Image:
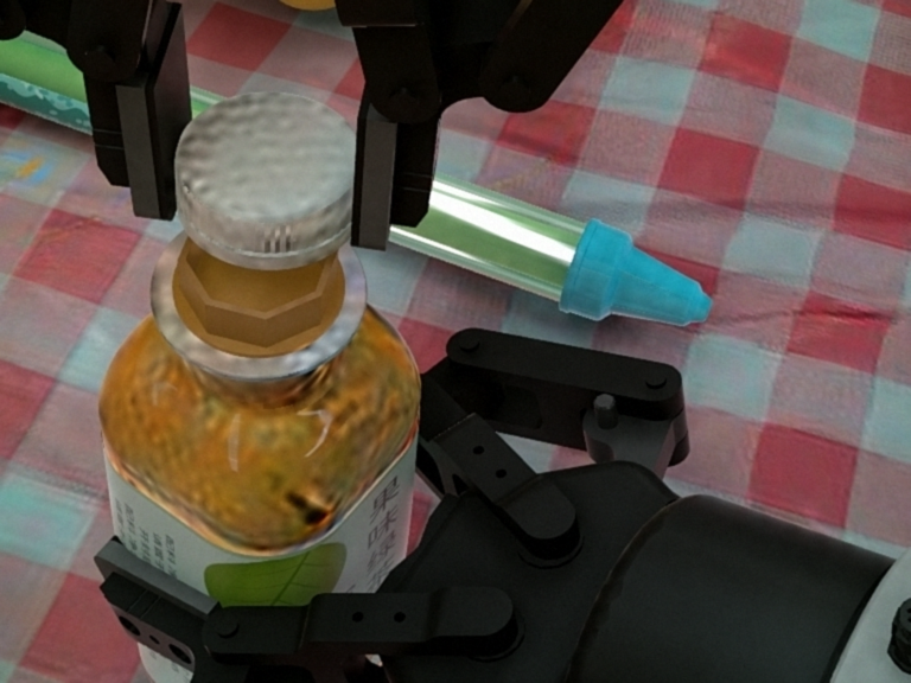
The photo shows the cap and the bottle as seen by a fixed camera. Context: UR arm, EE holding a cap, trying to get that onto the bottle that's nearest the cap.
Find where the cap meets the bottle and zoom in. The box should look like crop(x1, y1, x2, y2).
crop(40, 0, 430, 390)
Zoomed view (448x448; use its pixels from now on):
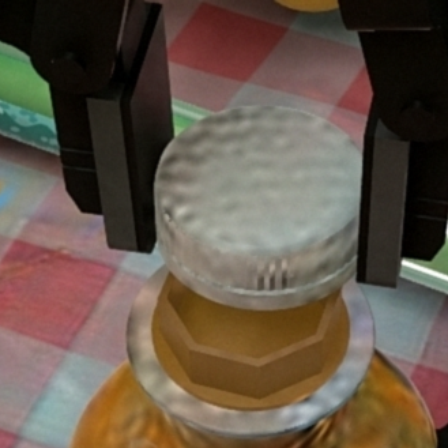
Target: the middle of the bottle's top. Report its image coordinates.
(250, 291)
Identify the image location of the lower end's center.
(264, 232)
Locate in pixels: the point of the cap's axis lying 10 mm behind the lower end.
(264, 189)
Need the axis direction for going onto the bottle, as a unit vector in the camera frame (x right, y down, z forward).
[-0.08, 0.57, 0.82]
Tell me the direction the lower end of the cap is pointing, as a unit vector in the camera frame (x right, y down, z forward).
[-0.08, 0.64, 0.76]
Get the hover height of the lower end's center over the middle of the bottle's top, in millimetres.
2.2 mm
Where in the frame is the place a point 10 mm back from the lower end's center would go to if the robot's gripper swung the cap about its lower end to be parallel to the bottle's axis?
(263, 193)
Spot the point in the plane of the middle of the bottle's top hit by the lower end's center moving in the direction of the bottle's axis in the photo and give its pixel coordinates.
(264, 240)
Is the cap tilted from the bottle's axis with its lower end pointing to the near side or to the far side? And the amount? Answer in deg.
near side, 5°
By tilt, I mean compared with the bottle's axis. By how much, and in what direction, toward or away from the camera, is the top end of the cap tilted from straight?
5° away from the camera
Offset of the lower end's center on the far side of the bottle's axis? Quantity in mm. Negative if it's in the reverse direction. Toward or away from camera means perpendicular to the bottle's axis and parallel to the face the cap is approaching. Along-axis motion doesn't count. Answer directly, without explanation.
10.8
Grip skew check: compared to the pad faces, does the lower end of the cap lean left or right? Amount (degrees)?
0°
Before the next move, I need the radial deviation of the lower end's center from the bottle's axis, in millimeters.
11.1 mm
